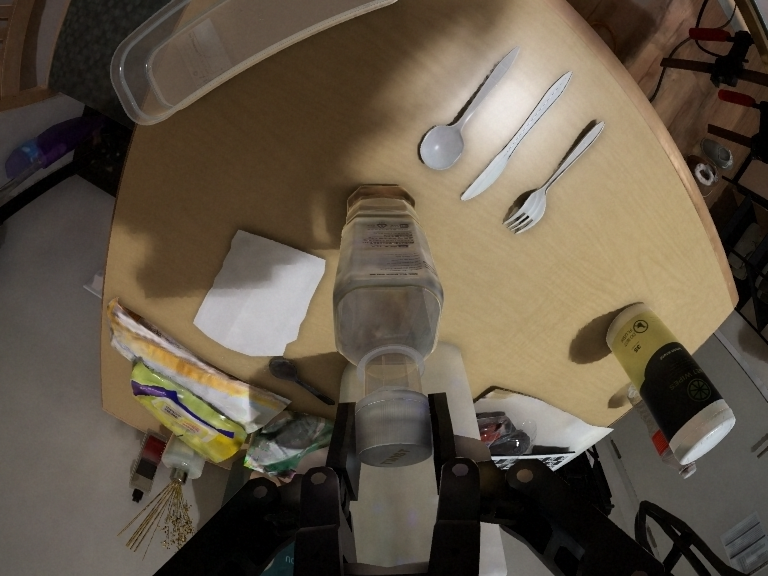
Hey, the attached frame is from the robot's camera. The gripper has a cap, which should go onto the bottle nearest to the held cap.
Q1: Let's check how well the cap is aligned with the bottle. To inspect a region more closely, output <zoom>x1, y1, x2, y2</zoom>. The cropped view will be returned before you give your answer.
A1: <zoom>340, 350, 460, 470</zoom>
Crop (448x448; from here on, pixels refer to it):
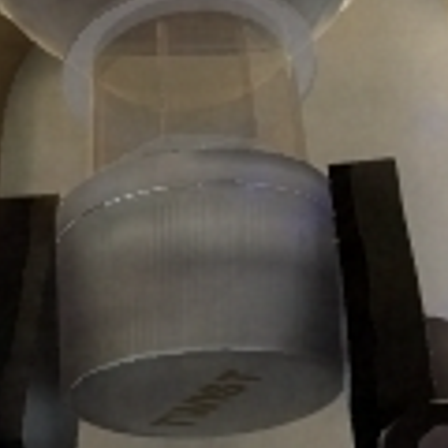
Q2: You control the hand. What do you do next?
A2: Swing the cap's rear end 10° toward the viewer, pivoting on its leading end. Move the cap 3.5 mm away from the viewer. Then push it straight on.
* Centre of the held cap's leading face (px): [196, 218]
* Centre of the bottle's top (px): [197, 203]
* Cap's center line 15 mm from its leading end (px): [204, 342]
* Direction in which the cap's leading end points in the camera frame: [-0.04, -0.69, 0.73]
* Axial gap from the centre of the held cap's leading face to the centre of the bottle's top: 4.7 mm
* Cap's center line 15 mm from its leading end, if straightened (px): [203, 331]
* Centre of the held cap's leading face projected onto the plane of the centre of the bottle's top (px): [194, 185]
